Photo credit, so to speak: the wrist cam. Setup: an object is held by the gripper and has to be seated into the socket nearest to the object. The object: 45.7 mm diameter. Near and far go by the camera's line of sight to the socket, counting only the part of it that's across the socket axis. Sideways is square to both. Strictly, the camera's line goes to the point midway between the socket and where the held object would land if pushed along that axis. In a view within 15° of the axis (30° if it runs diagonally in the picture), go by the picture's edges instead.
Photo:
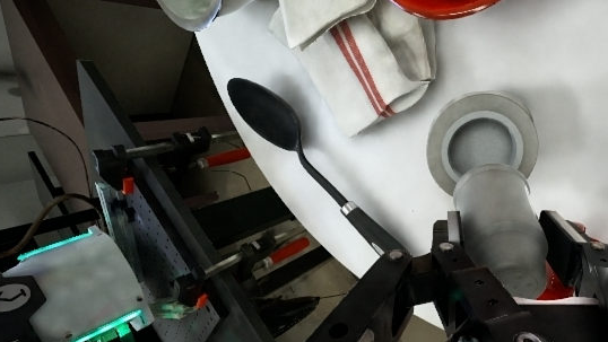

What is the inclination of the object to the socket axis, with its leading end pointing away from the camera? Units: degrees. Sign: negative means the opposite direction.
-9.6
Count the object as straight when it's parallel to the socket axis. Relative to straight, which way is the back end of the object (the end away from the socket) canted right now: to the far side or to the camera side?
Far side
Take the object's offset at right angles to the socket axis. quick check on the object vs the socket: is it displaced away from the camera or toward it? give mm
away from the camera, 18.2 mm
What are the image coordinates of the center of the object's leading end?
(490, 195)
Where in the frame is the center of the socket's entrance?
(482, 152)
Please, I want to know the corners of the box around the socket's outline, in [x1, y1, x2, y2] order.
[447, 117, 516, 184]
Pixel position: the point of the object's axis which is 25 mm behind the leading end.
(496, 220)
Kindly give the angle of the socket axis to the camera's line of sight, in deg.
15.8
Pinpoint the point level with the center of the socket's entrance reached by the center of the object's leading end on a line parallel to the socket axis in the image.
(483, 180)
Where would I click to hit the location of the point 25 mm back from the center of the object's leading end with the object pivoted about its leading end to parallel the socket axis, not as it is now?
(498, 212)
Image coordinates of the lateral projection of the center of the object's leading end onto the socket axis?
(489, 164)
